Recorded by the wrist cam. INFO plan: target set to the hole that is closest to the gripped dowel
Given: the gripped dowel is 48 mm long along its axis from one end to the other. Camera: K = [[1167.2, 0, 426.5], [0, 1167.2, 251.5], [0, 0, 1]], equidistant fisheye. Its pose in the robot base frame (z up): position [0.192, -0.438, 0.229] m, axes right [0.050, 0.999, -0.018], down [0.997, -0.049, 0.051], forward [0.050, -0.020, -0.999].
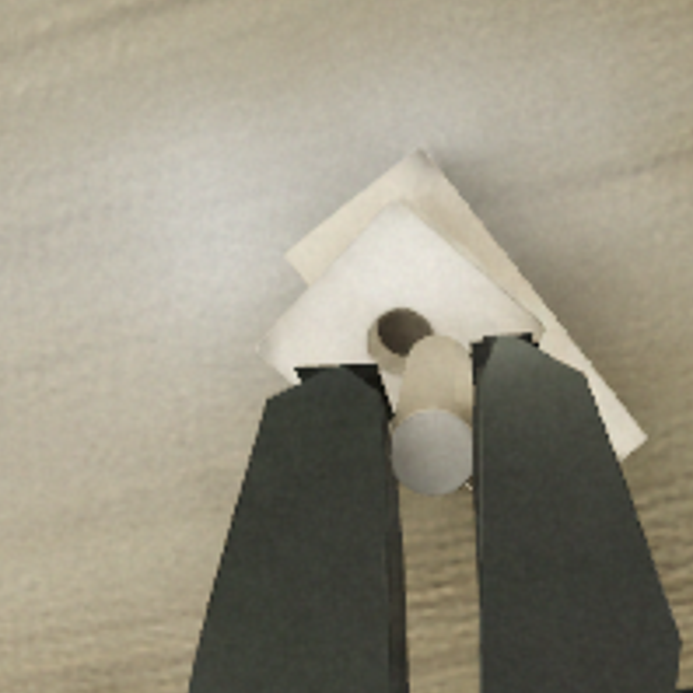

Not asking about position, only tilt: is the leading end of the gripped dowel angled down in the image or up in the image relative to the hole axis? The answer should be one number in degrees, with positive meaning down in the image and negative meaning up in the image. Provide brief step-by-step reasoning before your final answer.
Leading end at (438, 366)
30 mm back along its center line: (435, 414)
If it were straight, that would be at (436, 404)
The difference has a component of 9.8 px down in the image
At about 8.47 px/mm, that's 9.8 / 8.47 = 1.2 mm
Its tail end leans asin(1.2 / 30) = 2° that way, so its leading end points up in the image
So: -2
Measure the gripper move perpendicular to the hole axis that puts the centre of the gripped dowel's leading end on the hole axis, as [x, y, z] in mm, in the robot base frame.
[-3.7, -5.1, 0.0]
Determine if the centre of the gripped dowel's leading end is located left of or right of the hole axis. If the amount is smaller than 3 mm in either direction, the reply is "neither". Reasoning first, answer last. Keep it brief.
Leading end at (438, 366), hole at (401, 342)
Gap along the axis ≈ 0.4 mm
Pushed straight in, it lands at (438, 365)
Its miss has a component of 37.5 px right
Scale that way ≈ 7.08 px/mm
Offset = 37.5 / 7.08 = 5.3 mm
So: right
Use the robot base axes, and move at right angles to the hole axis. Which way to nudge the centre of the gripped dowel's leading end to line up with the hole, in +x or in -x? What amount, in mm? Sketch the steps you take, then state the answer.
Move right ≈ -5.3 mm, along [0.05, 1.00, 0.00]
Move down in the image ≈ -3.4 mm, along [1.00, -0.05, 0.00]
x: -5.3 × 0.05 + -3.4 × 1.0 = -3.7 mm
So: -x, 3.7 mm
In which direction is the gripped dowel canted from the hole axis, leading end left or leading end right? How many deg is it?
0°
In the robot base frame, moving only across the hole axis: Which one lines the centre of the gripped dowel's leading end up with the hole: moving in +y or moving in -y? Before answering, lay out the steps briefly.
Move right ≈ -5.3 mm, along [0.05, 1.00, 0.00]
Move down in the image ≈ -3.4 mm, along [1.00, -0.05, 0.00]
y: -5.3 × 1.0 + -3.4 × -0.05 = -5.1 mm
So: -y
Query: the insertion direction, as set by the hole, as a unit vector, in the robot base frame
[0.00, 0.00, -1.00]
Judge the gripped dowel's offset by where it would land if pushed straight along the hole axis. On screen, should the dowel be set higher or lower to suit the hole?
higher
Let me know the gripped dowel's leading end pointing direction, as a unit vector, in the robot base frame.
[-0.04, 0.01, -1.00]
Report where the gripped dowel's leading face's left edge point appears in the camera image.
(405, 366)
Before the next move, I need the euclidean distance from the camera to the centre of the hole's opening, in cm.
16.5 cm
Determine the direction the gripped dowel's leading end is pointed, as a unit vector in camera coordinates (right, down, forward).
[0.02, -0.09, 1.00]
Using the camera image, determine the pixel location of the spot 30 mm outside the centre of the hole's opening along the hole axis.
(391, 375)
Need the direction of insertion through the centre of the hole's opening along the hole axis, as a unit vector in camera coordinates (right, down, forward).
[0.02, -0.05, 1.00]
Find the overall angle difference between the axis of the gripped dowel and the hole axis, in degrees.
2°
